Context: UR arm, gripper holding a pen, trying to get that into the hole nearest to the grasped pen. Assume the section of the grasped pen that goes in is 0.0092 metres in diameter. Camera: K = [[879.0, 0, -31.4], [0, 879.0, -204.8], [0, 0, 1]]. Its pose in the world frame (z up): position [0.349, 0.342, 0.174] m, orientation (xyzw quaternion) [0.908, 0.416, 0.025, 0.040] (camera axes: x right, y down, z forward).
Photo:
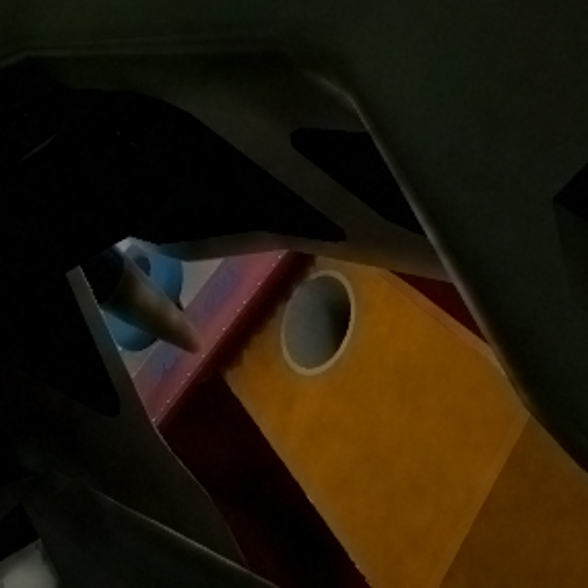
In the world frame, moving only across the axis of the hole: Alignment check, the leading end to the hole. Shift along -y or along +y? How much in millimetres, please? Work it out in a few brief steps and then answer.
Move down in the image ≈ -12.1 mm, along [0.22, -0.90, 0.37]
Move farther from the camera ≈ 2.8 mm, along [0.09, -0.36, -0.93]
y: -12.1 × -0.9 + 2.8 × -0.36 = 9.9 mm
Answer: +y, 9.9 mm
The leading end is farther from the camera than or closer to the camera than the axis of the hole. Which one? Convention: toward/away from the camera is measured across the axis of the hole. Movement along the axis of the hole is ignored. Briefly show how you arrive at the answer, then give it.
Leading end at (198, 345), hole at (316, 320)
Gap along the axis ≈ 17.1 mm
Pushed straight in, it lands at (293, 409)
Its miss has a component of 13.4 px closer to the camera
Scale that way ≈ 4.85 px/mm
Offset = 13.4 / 4.85 = 2.8 mm
Answer: Closer
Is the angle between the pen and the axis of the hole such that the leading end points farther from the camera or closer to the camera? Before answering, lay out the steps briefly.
Leading end at (198, 345)
10 mm back along its center line: (148, 307)
If it were straight, that would be at (142, 307)
The difference has a component of 5.1 px closer to the camera
At about 3.81 px/mm, that's 5.1 / 3.81 = 1.3 mm
Its tail end leans asin(1.3 / 10) = 7° that way, so its leading end points farther from the camera
Answer: Farther
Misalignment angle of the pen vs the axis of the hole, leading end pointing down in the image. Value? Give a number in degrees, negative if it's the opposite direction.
+3
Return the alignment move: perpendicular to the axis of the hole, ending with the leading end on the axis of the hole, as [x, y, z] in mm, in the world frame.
[-2.4, 10.0, -7.1]
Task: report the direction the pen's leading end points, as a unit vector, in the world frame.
[0.98, 0.14, -0.11]
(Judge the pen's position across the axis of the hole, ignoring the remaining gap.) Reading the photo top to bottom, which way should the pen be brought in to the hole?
Toward the top
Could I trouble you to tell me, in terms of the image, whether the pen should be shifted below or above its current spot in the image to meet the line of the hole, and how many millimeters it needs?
Above, 12.1 mm
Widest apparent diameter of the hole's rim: 96 px
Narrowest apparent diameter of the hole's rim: 62 px
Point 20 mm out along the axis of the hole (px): (211, 248)
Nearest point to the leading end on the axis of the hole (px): (226, 258)
